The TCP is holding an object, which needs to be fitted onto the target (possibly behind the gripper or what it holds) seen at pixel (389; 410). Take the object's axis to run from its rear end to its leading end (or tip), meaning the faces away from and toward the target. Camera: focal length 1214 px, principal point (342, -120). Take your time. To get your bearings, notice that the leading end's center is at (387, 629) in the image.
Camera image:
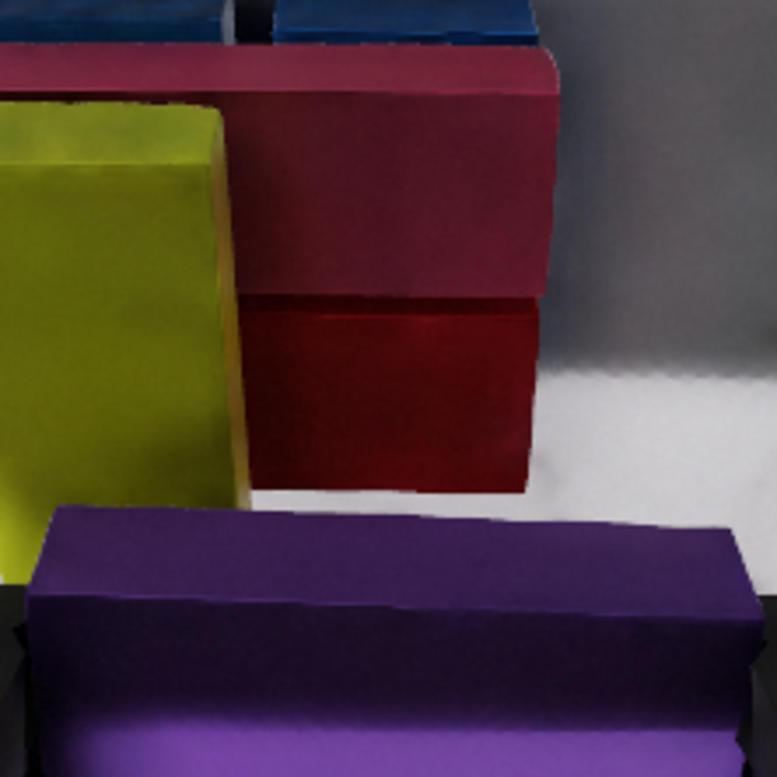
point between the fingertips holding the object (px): (386, 686)
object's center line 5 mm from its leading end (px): (387, 701)
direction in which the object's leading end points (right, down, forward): [0.03, -0.30, 0.95]
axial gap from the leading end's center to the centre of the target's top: 17.9 mm
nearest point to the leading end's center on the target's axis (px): (390, 632)
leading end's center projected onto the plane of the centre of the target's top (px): (387, 407)
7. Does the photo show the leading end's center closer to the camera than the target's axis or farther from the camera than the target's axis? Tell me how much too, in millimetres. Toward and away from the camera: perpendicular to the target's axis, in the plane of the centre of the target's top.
closer, 0.3 mm
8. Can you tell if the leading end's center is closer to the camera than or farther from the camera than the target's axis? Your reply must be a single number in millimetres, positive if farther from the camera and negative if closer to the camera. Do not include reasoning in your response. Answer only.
-0.3
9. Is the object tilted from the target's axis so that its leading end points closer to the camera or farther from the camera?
farther
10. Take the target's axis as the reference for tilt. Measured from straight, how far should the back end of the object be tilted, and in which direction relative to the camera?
7°, away from the camera
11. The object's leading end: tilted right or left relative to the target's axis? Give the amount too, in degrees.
0 deg
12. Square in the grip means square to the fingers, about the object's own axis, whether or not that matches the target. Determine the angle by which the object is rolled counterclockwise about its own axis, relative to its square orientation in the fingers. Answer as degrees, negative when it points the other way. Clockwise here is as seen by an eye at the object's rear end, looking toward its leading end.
-2
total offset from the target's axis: 0.4 mm
